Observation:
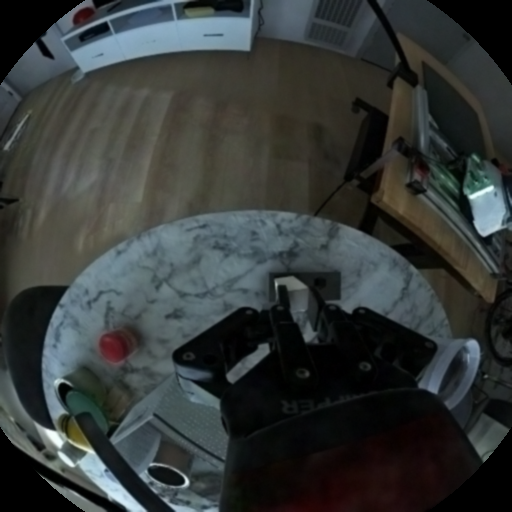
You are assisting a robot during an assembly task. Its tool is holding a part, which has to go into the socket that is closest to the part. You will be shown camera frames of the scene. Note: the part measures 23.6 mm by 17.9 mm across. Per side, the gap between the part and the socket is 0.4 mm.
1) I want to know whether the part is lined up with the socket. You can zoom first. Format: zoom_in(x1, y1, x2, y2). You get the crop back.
zoom_in(240, 240, 340, 340)
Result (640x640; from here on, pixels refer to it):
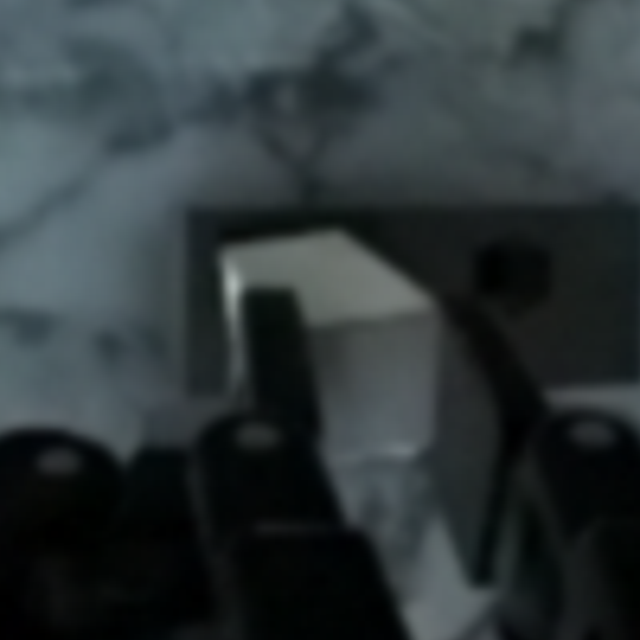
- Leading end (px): (286, 284)
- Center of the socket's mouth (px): (281, 280)
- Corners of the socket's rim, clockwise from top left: (219, 232), (341, 231), (341, 327), (218, 329)
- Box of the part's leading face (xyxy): [219, 229, 352, 337]
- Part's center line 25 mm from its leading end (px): (301, 303)
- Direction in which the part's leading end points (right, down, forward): [0.04, -0.01, 1.00]
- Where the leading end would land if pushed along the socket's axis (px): (280, 282)
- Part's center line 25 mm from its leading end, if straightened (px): (315, 292)
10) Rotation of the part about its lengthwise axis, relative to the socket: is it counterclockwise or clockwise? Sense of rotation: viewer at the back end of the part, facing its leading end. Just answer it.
Counterclockwise
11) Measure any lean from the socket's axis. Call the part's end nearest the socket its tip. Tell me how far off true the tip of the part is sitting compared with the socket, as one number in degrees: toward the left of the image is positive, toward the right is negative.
-5.9°
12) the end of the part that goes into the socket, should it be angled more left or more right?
left
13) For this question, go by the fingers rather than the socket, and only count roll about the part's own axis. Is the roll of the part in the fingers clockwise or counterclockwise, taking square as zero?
Counterclockwise
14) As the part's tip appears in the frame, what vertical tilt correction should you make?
Tip tilted down
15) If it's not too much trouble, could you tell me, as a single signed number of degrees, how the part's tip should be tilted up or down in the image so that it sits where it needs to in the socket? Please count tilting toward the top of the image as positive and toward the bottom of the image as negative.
-4.5°
